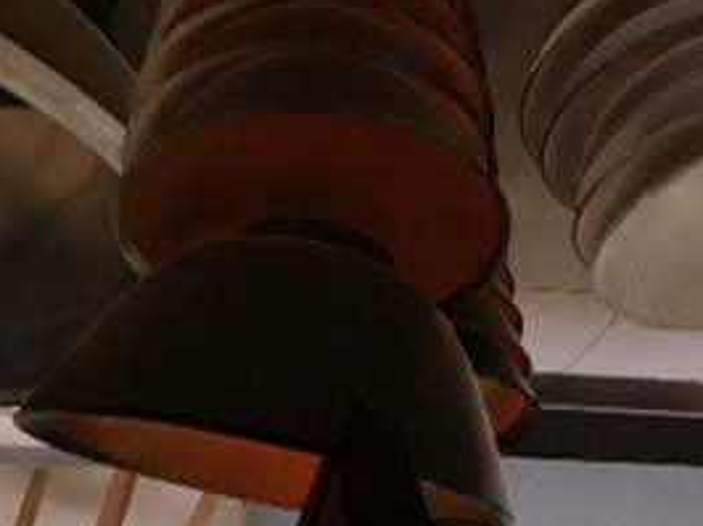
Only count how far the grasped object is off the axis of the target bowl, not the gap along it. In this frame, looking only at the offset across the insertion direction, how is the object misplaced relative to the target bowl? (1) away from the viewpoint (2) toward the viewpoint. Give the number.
2
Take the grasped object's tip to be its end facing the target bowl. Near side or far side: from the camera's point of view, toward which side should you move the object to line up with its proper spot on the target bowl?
Far side
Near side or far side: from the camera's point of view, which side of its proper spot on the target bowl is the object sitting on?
Near side
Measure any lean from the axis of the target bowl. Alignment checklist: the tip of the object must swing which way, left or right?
left
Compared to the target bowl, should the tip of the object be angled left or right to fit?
Left.
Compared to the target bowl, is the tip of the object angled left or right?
Right.
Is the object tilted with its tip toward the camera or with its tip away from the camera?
It's tilted 6° with its tip toward the camera.
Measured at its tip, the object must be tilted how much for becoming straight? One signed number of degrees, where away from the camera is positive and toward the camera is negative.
+6°
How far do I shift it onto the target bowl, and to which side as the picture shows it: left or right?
1.6 mm to the left
